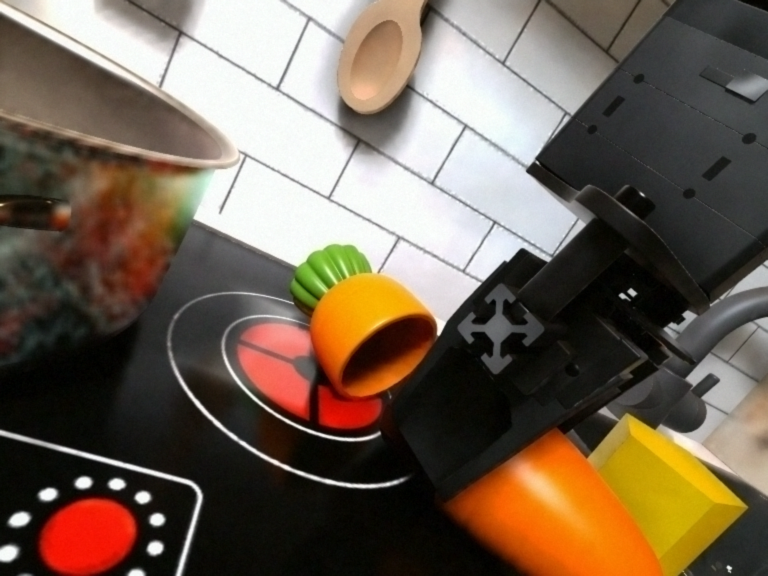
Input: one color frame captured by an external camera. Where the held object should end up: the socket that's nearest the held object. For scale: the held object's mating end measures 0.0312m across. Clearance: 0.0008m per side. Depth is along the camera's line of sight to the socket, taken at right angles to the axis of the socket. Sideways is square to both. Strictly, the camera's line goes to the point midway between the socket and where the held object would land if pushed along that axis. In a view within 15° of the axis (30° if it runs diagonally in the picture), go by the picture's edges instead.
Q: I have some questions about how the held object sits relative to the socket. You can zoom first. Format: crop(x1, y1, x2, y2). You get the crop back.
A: crop(310, 196, 690, 576)
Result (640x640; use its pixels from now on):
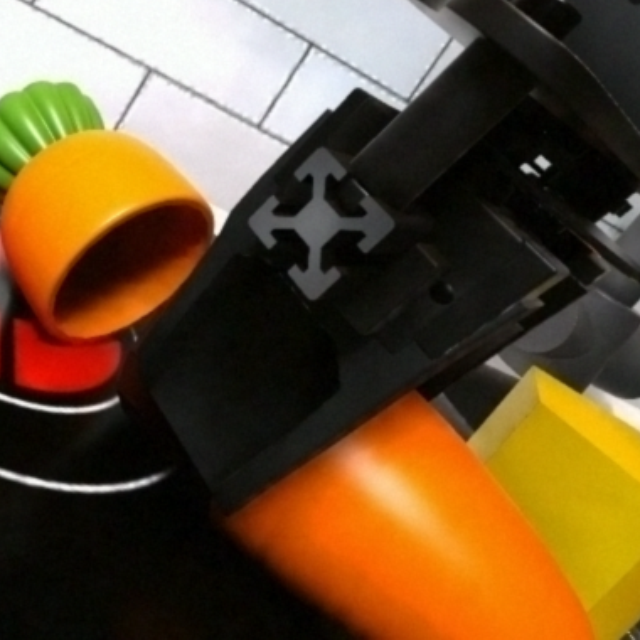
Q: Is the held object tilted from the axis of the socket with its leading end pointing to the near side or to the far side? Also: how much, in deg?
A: Far side, 2°
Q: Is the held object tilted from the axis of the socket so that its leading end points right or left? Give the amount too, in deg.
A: Left, 11°
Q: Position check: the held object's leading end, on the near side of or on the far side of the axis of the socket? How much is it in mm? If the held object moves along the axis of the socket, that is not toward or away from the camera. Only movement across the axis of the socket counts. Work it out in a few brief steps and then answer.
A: Leading end at [183, 338], socket at [134, 273]
Gap along the axis ≈ 13.9 mm
Pushed straight in, it lands at [141, 281]
Its miss has a component of 11.0 px to the far side
Scale that way ≈ 2.54 px/mm
Offset = 11.0 / 2.54 = 4.3 mm
=> Far side, 4.3 mm
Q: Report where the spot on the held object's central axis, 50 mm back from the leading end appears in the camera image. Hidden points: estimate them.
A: [444, 570]
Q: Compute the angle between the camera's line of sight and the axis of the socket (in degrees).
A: 62°
